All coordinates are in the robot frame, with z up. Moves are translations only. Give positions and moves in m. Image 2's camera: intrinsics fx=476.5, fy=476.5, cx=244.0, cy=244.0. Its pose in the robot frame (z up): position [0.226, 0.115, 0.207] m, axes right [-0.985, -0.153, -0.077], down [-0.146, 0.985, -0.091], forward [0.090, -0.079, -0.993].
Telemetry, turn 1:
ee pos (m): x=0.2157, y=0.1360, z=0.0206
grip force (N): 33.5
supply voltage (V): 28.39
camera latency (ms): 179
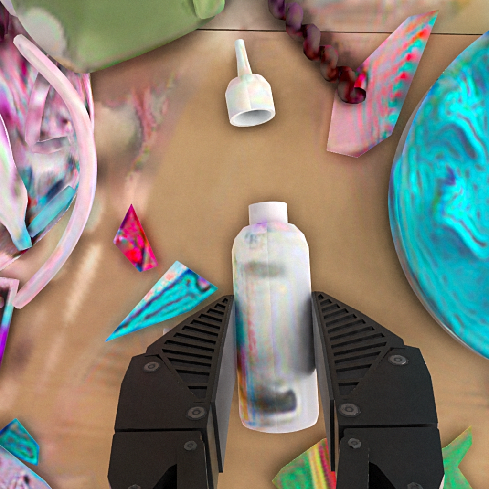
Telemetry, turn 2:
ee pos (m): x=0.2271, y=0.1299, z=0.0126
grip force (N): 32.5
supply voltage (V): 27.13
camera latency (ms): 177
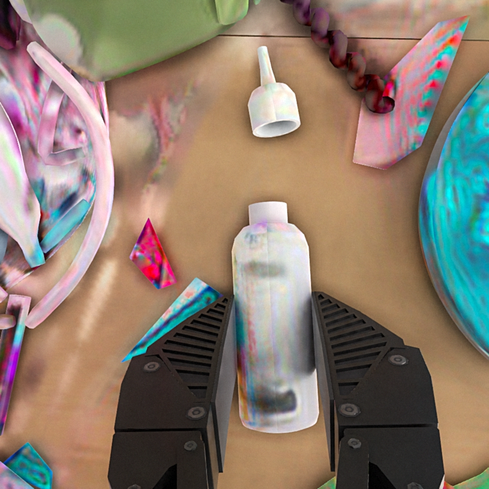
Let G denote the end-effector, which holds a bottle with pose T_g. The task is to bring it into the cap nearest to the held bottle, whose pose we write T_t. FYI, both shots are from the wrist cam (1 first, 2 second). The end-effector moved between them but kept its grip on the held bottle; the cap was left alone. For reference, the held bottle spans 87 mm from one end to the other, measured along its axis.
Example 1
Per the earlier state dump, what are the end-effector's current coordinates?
x=0.2271, y=0.1299, z=0.0126

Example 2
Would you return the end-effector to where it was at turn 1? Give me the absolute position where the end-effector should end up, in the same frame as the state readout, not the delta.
x=0.2157, y=0.1360, z=0.0206

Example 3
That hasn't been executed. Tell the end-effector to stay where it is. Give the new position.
x=0.2271, y=0.1299, z=0.0126

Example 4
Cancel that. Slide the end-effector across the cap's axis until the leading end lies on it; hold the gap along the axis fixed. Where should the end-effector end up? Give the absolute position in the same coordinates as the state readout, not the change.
x=0.2184, y=0.1270, z=0.0141
